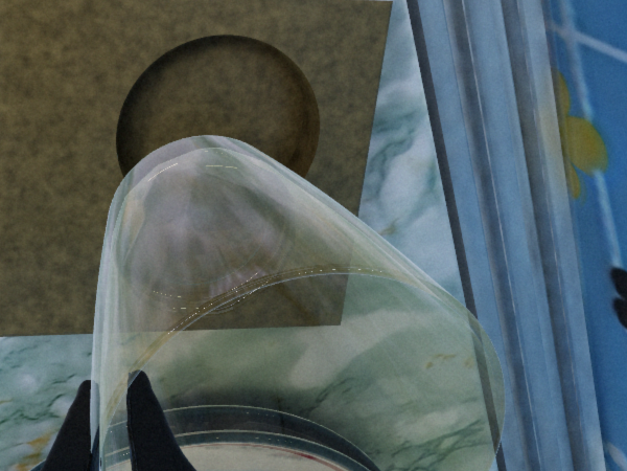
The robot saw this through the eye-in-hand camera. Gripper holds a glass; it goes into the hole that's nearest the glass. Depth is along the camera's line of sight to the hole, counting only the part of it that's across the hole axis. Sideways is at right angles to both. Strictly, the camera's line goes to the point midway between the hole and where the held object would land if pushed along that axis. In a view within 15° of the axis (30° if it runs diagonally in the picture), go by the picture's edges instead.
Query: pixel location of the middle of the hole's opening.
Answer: (219, 137)
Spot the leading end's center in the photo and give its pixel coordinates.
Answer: (199, 220)
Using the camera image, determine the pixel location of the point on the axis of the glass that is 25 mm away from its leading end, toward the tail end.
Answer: (218, 262)
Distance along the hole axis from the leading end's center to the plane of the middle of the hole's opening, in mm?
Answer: 1 mm
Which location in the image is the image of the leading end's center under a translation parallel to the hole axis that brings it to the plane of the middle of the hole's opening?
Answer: (199, 219)
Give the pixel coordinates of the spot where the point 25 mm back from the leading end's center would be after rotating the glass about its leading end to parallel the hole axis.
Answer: (217, 261)
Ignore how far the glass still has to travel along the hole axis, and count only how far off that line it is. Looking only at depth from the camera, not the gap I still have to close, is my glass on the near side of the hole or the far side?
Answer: It's on the far side.
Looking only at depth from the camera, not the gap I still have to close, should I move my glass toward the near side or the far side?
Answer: Toward the near side.
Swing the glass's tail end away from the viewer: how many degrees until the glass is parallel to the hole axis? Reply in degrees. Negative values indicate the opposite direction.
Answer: -1
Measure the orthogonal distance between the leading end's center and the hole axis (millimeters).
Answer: 29
